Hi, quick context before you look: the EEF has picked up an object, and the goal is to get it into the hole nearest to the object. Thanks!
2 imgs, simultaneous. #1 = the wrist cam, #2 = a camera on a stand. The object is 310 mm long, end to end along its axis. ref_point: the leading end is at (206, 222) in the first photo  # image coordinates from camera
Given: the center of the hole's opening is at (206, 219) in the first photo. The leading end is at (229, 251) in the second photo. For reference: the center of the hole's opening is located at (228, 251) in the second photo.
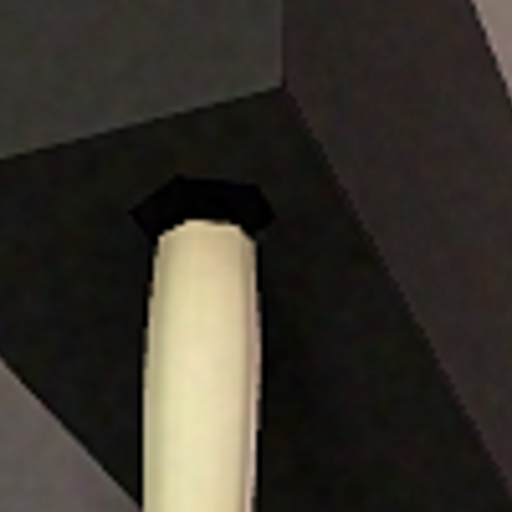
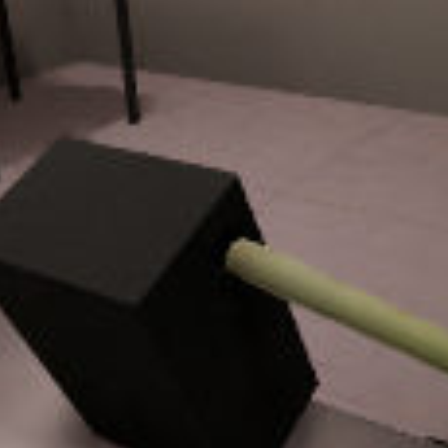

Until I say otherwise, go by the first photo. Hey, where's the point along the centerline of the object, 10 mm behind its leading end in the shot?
(202, 373)

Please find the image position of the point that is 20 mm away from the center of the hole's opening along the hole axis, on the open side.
(195, 501)

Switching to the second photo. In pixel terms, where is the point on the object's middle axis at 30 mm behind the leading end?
(385, 324)

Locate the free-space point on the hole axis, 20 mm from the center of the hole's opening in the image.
(330, 278)

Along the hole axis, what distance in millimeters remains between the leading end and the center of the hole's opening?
0 mm

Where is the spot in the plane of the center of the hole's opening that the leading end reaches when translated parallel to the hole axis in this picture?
(228, 250)

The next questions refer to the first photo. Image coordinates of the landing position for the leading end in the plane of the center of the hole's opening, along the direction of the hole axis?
(207, 219)

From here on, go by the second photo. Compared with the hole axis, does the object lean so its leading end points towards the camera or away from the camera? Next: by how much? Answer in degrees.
Towards, 6.0°

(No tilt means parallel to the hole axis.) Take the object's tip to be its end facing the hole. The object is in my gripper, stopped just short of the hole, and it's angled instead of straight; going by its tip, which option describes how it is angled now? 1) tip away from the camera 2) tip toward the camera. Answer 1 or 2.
2

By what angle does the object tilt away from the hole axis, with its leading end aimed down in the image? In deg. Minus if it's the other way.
-8.7

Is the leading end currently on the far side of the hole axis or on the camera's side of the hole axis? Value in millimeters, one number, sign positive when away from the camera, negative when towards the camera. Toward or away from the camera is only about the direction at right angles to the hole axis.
0
